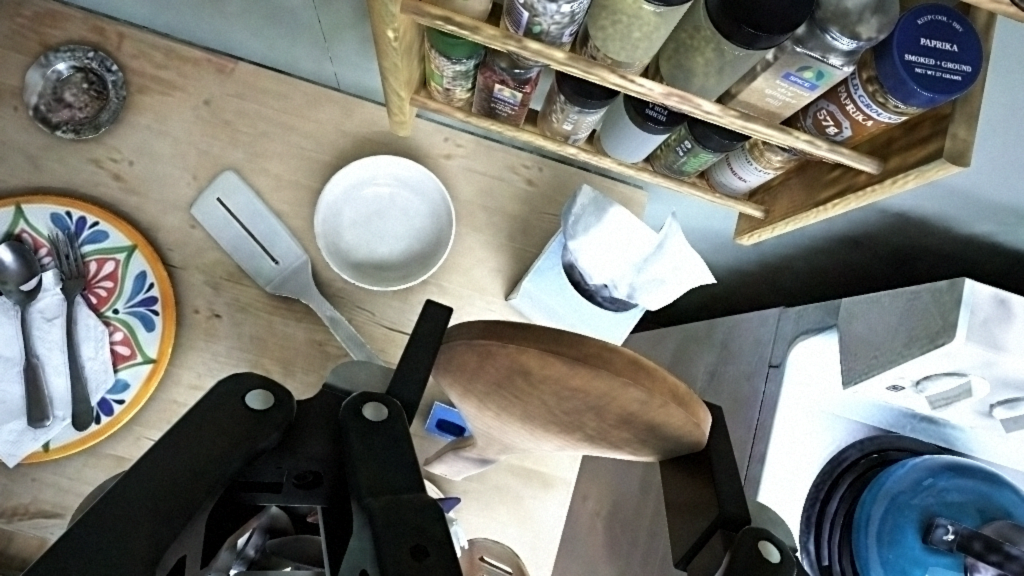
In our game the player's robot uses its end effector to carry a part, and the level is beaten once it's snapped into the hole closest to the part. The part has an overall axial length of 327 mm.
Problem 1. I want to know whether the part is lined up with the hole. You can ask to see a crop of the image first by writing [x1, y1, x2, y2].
[380, 390, 520, 530]
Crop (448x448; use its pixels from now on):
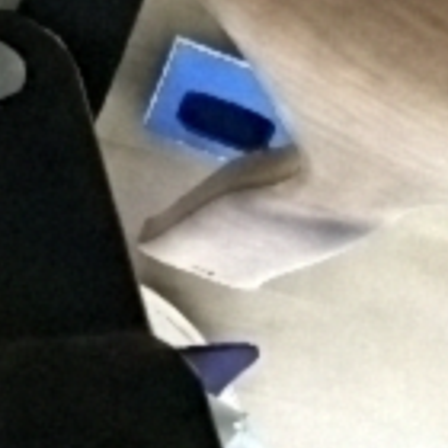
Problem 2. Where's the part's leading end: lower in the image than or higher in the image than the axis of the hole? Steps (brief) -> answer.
Leading end at (196, 254), hole at (225, 122)
Gap along the axis ≈ 229.5 mm
Pushed straight in, it lands at (180, 142)
Its miss has a component of 19.7 px down in the image
Scale that way ≈ 3.17 px/mm
Offset = 19.7 / 3.17 = 6.2 mm
Answer: Lower
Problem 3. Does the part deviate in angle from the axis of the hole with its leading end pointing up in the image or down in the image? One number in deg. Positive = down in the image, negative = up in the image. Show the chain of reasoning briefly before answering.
Leading end at (196, 254)
50 mm back along its center line: (225, 238)
If it were straight, that would be at (203, 297)
The difference has a component of 57.2 px up in the image
At about 5.56 px/mm, that's 57.2 / 5.56 = 10.3 mm
Its tail end leans asin(10.3 / 50) = 12° that way, so its leading end points down in the image
Answer: 12
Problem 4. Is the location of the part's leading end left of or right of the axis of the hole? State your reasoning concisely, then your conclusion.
Leading end at (196, 254), hole at (225, 122)
Gap along the axis ≈ 229.5 mm
Pushed straight in, it lands at (180, 142)
Its miss has a component of 45.1 px left
Scale that way ≈ 3.12 px/mm
Offset = 45.1 / 3.12 = 14.5 mm
Answer: Left
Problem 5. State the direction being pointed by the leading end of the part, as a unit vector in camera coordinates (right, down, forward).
[-0.21, 0.33, 0.92]
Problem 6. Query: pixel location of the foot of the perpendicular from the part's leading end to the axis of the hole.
(266, 222)
